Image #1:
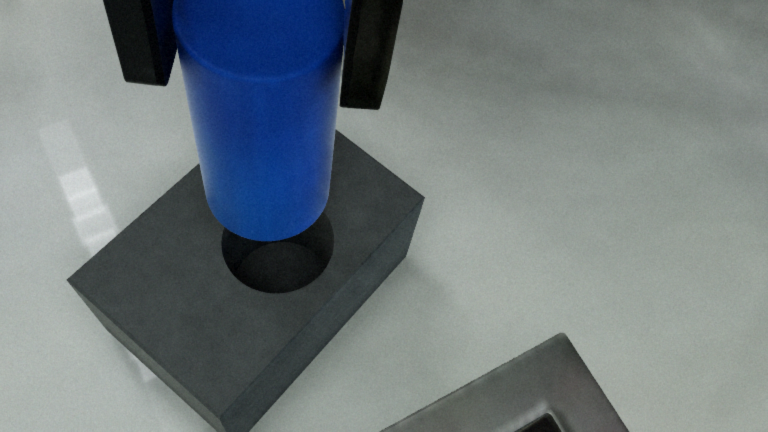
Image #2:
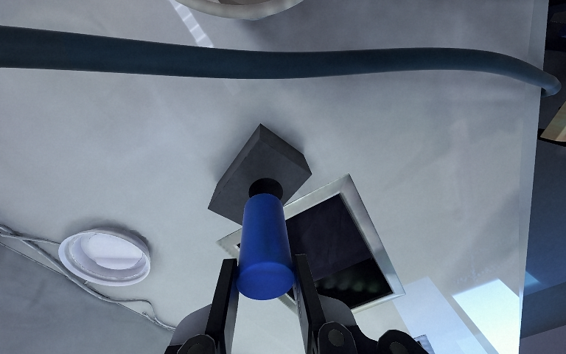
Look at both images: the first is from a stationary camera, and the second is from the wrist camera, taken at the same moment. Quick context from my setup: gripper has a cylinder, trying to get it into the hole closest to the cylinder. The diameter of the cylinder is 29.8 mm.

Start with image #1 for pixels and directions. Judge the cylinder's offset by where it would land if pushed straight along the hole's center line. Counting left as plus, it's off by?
1.5 mm
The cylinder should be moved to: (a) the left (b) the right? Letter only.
b
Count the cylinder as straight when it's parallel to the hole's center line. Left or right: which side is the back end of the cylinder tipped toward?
Right
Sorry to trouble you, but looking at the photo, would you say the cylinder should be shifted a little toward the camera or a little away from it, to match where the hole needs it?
toward
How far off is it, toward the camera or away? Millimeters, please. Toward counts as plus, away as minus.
-2.6 mm
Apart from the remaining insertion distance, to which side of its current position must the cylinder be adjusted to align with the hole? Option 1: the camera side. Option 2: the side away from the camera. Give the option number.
1
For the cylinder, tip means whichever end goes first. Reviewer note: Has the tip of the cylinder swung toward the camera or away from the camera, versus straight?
The tip has swung 2° toward the camera.
